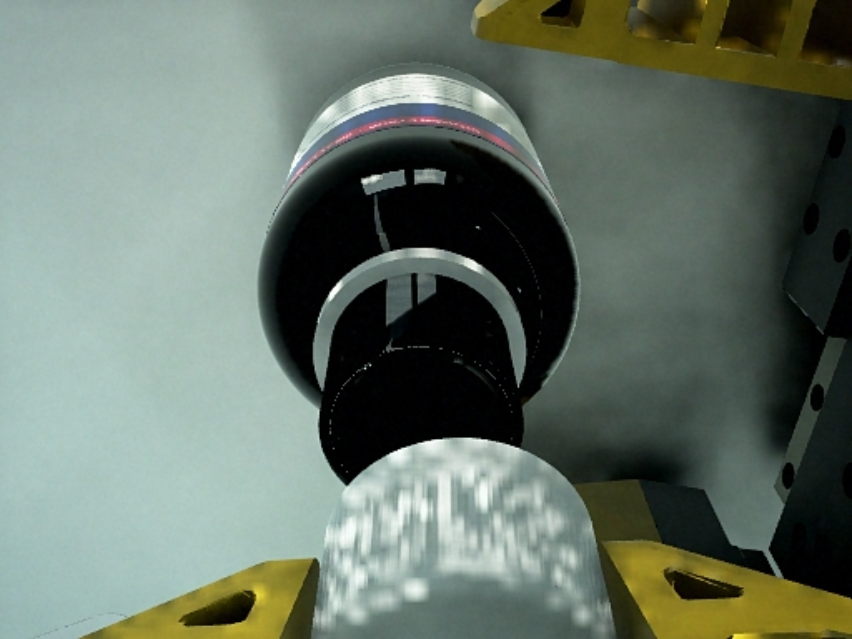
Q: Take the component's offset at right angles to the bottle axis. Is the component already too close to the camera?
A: No
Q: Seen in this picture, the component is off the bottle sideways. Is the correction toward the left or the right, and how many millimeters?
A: Toward the left, 3 mm
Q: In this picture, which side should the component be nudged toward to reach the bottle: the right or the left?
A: It should be nudged toward the left.
